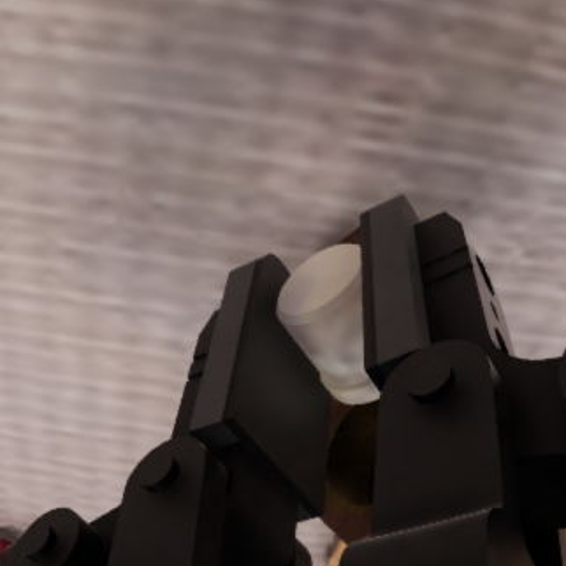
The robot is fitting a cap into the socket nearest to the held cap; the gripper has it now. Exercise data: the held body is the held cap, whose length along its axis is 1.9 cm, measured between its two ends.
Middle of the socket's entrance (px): (375, 445)
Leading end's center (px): (377, 363)
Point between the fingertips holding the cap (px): (346, 302)
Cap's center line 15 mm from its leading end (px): (331, 294)
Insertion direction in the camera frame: [0.66, 0.58, 0.48]
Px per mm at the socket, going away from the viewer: 3.9
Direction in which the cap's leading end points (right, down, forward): [0.48, 0.76, 0.44]
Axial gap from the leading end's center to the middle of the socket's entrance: 12 mm
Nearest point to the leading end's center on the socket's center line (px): (329, 414)
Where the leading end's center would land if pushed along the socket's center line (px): (421, 396)
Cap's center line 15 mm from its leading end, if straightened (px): (313, 313)

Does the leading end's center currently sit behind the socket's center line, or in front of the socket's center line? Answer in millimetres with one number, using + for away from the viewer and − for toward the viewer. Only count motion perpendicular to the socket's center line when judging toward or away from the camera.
-2

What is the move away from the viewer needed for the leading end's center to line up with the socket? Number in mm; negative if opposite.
2

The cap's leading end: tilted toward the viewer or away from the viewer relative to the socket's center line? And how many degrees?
Away, 1°

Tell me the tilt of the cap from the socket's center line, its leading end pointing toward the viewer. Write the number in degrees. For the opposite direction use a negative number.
-1

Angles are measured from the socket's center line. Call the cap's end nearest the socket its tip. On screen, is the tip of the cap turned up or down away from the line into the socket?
down

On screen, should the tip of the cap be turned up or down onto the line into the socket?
up
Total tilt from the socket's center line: 15°
